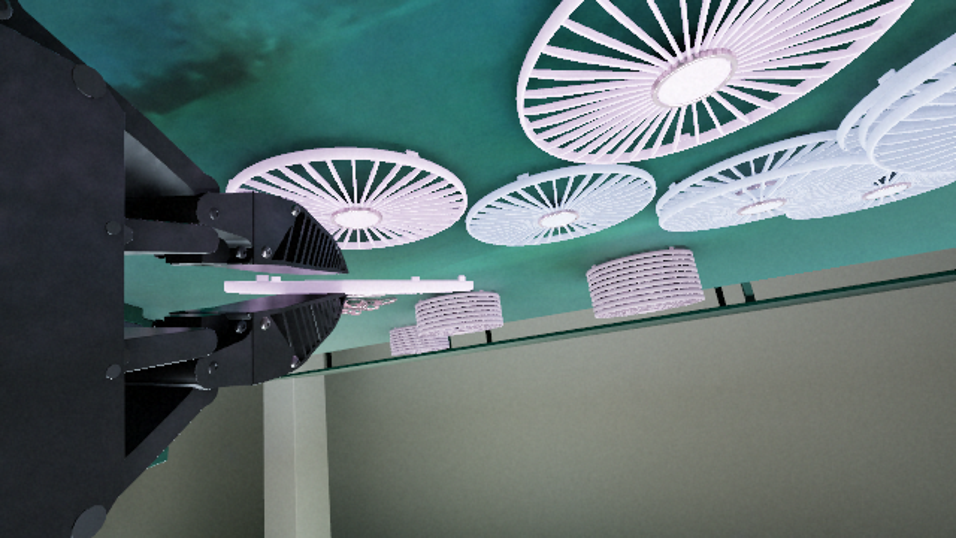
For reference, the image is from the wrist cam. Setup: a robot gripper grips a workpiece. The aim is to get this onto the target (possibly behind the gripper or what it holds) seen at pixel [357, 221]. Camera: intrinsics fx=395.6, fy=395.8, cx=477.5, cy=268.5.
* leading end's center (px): (359, 276)
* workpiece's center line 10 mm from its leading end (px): (359, 292)
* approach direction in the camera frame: [-0.13, -0.96, 0.23]
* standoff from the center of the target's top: 34.8 mm
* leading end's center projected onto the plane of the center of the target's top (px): (356, 223)
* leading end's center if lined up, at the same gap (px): (360, 274)
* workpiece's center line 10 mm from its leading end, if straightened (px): (360, 291)
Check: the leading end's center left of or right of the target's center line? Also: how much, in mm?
left, 0.7 mm
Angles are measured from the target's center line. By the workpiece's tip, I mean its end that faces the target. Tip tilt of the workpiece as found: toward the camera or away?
As found, the tip is tilted 13.6° toward the camera.
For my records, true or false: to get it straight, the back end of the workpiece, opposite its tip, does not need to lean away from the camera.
True
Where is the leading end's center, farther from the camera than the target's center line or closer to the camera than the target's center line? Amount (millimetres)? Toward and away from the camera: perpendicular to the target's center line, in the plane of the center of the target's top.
Can't tell exactly from this view: somewhere between 1.0 mm farther and 12.0 mm farther. A closer look or another angle would help.
